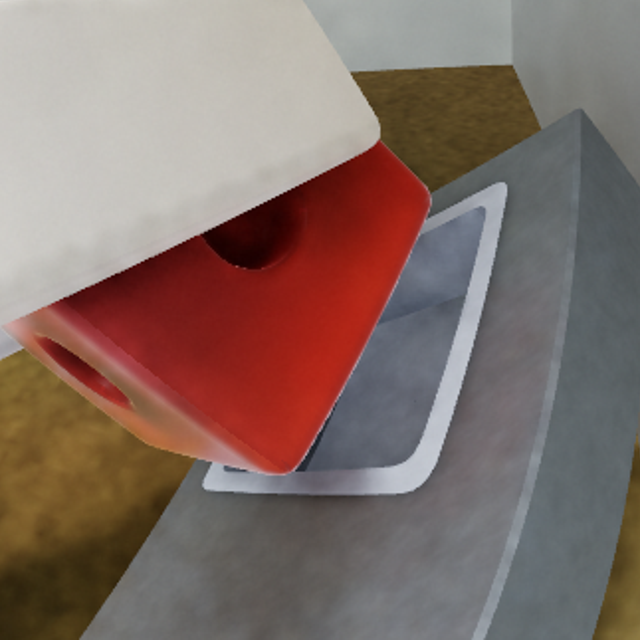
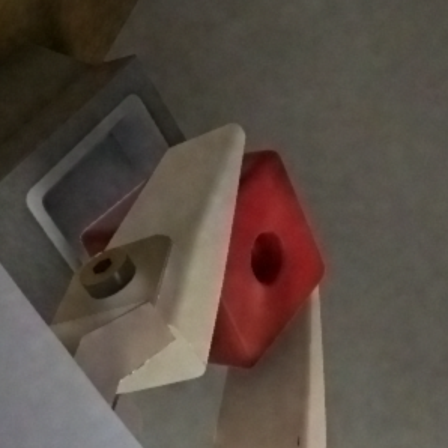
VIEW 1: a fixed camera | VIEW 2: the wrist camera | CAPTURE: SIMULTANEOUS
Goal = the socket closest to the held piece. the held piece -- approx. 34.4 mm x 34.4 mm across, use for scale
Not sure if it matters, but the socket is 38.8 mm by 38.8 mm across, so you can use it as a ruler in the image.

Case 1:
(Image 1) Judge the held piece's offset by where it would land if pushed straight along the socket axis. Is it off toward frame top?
No
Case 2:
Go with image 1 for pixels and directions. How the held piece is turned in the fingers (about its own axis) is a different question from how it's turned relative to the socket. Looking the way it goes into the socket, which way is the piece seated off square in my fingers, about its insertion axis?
Clockwise
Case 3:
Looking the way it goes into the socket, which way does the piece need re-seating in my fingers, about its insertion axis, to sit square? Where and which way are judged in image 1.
Counterclockwise
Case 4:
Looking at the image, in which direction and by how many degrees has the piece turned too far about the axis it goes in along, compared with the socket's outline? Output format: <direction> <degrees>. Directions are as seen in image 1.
clockwise 8
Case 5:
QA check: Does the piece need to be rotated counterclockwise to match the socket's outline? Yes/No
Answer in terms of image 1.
Yes
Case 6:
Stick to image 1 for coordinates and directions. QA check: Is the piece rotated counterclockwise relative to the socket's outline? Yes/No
No
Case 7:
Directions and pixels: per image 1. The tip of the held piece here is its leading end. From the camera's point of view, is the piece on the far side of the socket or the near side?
The near side
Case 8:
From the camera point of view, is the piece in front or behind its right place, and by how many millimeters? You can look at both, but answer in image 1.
In front, 10 mm
